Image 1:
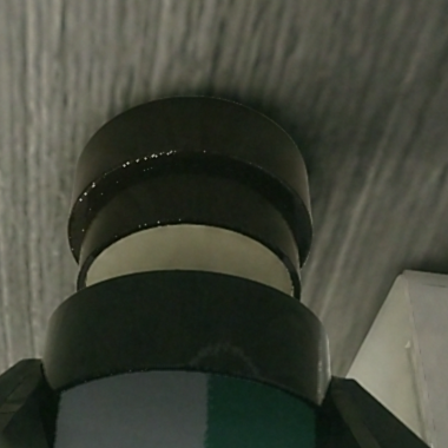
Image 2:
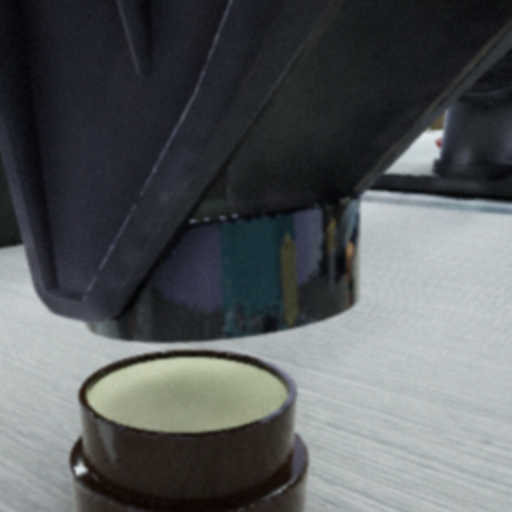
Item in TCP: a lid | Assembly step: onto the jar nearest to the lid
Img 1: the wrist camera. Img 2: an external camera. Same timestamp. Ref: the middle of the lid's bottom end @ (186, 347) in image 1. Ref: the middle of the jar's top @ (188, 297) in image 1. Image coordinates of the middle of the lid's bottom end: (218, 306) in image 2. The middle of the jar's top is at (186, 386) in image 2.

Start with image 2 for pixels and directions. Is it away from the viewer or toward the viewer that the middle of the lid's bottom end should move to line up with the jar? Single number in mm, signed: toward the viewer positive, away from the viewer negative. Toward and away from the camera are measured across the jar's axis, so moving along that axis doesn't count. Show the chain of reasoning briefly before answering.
Image 2: leading end at (218, 306), jar at (186, 386)
Image 1: leading end at (186, 347), jar at (188, 297)
Let g be the gap along the axis, d the offset away from image 2's camera, and s the offset to the right in image 2
s ≈ 5.7 mm
In image 2 it looks 13.1 mm out along the axis: 0.92 g + 0.39 d - 0.01 s = 13.1
In image 1 it looks -0.2 mm across the axis (right is positive): -0.8 d - 0.6 s = -0.2
Solving: g = 16.0 mm, d = -4.0 mm
=> -4.0
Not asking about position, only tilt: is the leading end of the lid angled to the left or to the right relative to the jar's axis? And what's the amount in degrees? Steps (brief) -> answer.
Leading end at (218, 306)
10 mm back along its center line: (213, 245)
If it were straight, that would be at (219, 245)
The difference has a component of 5.2 px to the left
At about 6.26 px/mm, that's 5.2 / 6.26 = 0.8 mm
Its rear end leans asin(0.8 / 10) = 5° that way, so its leading end points to the right
=> Right, 5°
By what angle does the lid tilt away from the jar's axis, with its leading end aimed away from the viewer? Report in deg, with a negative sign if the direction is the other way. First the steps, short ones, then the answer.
Leading end at (218, 306)
10 mm back along its center line: (213, 245)
If it were straight, that would be at (219, 245)
The difference has a component of 1.1 px away from the viewer
At about 1.31 px/mm, that's 1.1 / 1.31 = 0.8 mm
Its rear end leans asin(0.8 / 10) = 5° that way, so its leading end points toward the viewer
=> -5
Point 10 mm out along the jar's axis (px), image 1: (187, 342)
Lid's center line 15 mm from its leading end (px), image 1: (182, 435)
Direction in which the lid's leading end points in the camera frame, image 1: [0.05, -0.81, 0.58]
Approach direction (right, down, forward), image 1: [0.03, -0.74, 0.67]
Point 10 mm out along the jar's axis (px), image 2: (185, 334)
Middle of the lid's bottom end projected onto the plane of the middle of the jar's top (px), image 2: (218, 395)
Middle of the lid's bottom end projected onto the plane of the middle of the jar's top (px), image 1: (187, 271)
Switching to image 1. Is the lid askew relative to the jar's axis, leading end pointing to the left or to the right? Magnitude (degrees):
Right, 1°
